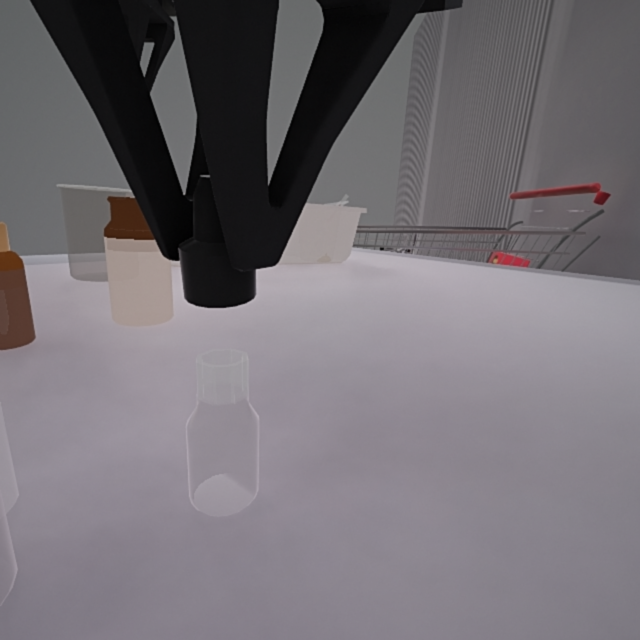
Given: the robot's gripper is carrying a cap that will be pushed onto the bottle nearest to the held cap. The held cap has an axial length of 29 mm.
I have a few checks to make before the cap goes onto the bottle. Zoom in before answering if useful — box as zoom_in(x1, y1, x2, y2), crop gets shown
zoom_in(80, 180, 330, 430)
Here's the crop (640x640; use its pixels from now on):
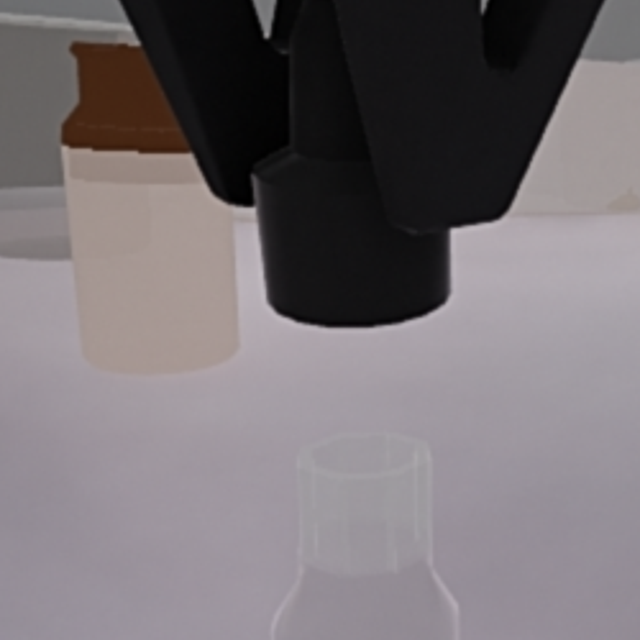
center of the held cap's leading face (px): (361, 293)
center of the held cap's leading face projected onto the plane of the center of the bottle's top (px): (363, 441)
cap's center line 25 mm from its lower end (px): (340, 38)
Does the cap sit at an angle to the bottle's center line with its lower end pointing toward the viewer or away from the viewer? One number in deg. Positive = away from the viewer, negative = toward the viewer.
9
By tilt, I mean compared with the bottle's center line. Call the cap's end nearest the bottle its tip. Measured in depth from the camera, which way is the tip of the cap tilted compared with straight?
Away from the camera
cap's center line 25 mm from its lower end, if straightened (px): (357, 37)
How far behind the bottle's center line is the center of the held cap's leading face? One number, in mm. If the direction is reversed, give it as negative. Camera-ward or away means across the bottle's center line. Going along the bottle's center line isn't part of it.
3.5
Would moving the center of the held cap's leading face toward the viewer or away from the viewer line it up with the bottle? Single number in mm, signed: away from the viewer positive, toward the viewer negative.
-3.5
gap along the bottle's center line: 16.3 mm
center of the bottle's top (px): (364, 453)
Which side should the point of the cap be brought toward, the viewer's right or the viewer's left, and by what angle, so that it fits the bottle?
The viewer's left, 3°
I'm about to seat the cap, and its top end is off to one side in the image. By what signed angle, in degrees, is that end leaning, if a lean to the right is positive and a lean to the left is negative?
-3°
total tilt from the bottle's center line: 10°
